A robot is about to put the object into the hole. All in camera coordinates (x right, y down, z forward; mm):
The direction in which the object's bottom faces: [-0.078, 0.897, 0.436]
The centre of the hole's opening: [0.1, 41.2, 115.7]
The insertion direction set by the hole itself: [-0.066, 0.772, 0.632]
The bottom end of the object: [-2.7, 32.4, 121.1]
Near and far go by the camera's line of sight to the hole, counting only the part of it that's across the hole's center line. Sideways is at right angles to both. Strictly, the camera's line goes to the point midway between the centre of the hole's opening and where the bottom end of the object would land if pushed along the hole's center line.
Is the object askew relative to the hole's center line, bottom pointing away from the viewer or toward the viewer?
Toward

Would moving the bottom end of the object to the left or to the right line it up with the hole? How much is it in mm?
3.8 mm right

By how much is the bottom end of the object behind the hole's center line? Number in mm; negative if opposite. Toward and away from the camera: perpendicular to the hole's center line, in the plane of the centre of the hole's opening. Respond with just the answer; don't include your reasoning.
9.5
